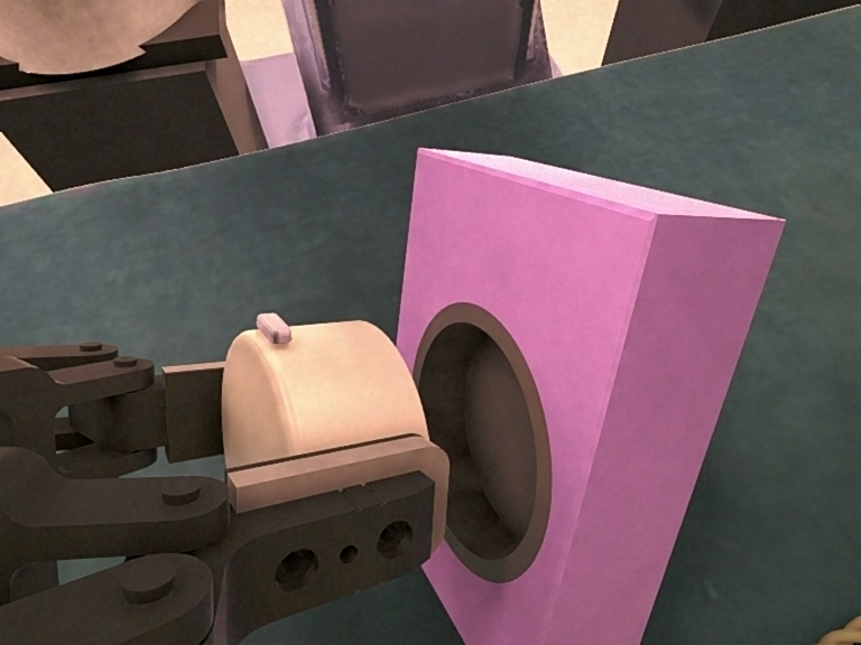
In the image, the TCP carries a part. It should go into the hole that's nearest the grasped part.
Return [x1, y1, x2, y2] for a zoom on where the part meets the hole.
[190, 155, 680, 645]
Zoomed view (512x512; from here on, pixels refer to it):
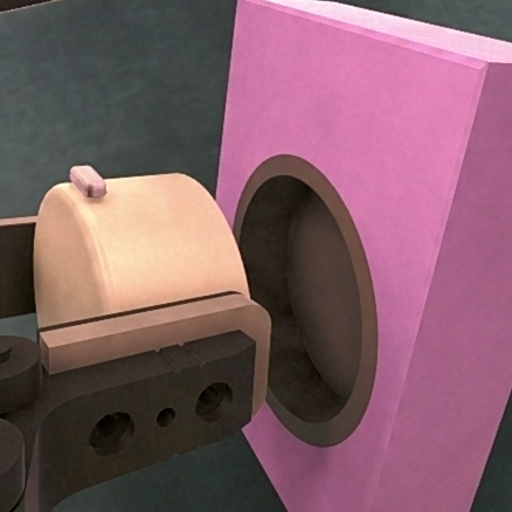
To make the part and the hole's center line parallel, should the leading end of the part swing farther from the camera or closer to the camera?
closer
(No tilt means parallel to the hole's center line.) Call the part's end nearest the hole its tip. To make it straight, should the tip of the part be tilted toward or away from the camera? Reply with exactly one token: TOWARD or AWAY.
TOWARD
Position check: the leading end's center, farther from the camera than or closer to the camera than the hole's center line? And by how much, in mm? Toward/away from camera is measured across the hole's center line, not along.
2.1 mm closer
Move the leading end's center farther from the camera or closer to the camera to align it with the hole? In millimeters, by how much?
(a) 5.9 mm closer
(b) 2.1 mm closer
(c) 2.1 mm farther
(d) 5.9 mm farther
c
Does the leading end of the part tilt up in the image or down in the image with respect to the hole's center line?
up
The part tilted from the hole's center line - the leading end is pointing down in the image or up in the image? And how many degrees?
4° up
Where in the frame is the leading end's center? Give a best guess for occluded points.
[187, 295]
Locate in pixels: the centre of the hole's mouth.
[288, 295]
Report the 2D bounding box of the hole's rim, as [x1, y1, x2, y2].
[237, 175, 362, 423]
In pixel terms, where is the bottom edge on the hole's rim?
[308, 422]
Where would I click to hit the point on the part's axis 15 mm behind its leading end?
[122, 309]
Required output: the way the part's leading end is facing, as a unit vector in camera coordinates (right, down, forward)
[0.84, -0.08, 0.54]
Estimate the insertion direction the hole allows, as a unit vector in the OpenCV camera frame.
[0.90, -0.05, 0.44]
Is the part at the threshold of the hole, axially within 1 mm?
no
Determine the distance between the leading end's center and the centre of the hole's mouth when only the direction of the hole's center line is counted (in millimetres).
26.2
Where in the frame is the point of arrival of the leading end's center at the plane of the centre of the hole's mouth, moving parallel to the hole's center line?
[290, 280]
